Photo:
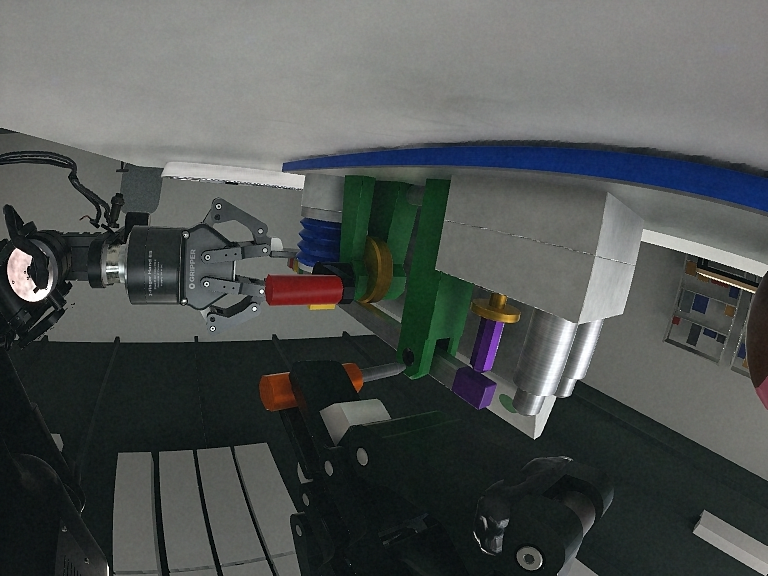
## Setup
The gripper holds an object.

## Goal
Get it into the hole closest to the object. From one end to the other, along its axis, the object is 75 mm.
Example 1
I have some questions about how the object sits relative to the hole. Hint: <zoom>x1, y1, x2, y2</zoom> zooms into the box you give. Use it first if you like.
<zoom>330, 310, 460, 440</zoom>
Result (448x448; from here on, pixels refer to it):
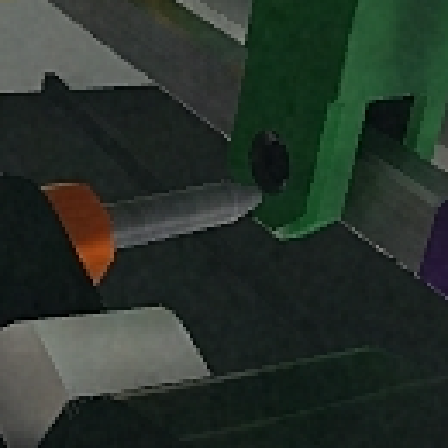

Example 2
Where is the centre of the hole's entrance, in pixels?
[269, 162]

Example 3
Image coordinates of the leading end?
[254, 195]

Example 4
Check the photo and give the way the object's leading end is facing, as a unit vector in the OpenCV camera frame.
[0.71, 0.01, 0.70]

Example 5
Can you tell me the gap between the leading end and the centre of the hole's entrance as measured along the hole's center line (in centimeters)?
1.2 cm

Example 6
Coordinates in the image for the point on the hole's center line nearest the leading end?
[207, 172]

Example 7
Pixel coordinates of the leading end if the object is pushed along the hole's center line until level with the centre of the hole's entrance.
[317, 184]

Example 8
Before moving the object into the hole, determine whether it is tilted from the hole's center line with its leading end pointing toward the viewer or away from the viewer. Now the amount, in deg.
Away, 9.4 degrees

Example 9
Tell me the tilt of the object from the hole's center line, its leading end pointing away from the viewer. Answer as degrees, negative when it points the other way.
9.4

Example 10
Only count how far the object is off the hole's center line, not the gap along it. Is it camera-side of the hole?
Yes.

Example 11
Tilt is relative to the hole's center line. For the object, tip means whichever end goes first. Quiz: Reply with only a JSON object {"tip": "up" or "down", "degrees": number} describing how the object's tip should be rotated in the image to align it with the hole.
{"tip": "down", "degrees": 1.8}
